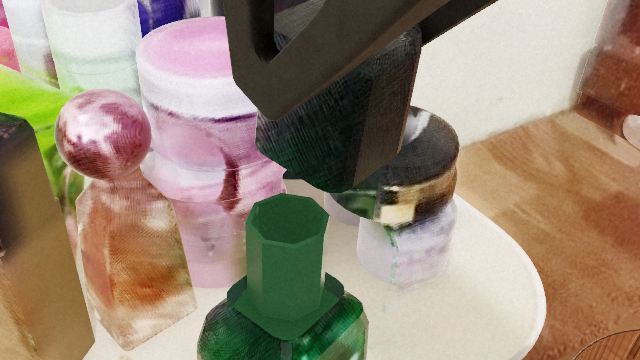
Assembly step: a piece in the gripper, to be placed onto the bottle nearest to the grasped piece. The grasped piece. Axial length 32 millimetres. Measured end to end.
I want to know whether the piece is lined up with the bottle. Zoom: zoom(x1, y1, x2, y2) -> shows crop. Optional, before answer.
zoom(160, 0, 500, 340)
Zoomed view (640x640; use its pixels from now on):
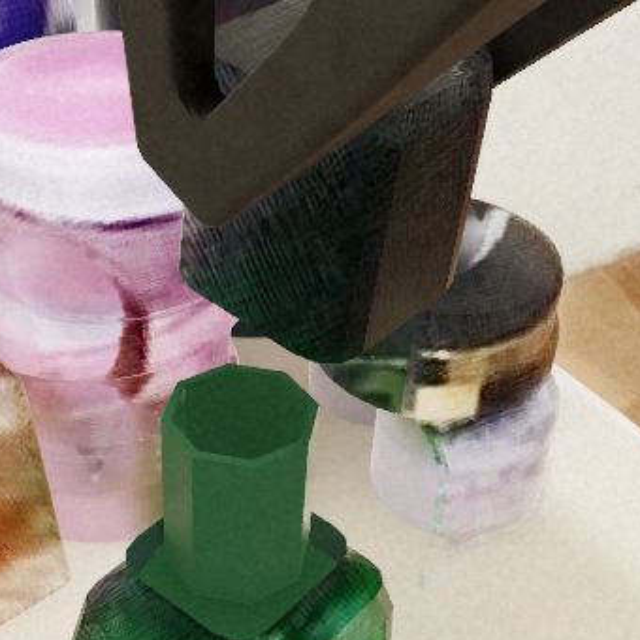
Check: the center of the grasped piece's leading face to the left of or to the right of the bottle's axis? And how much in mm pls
right, 9.7 mm
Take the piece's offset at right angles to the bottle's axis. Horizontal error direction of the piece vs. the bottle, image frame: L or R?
R
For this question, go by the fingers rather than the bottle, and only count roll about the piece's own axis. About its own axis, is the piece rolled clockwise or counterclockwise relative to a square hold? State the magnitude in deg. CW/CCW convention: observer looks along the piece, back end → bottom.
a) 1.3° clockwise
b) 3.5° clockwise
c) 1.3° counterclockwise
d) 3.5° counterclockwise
d
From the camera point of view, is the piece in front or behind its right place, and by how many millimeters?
In front, 4.2 mm
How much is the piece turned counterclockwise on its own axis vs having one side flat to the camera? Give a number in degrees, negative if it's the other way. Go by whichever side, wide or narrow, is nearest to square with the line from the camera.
-34.2
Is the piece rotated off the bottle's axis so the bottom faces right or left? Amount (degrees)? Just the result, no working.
left, 3.4°
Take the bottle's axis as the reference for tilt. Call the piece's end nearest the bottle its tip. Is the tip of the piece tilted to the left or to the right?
The tip is tilted to the left.
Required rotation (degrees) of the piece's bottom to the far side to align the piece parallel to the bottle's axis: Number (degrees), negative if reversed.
-2.9
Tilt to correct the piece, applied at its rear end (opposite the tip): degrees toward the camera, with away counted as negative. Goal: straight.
-2.9°
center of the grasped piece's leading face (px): [317, 271]
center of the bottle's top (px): [241, 412]
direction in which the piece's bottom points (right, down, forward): [-0.11, 0.76, 0.64]
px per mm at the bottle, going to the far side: 4.4
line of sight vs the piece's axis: 53.7°
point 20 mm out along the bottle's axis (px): [243, 303]
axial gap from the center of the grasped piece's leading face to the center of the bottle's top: 28.7 mm
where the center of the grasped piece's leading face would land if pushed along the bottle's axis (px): [305, 434]
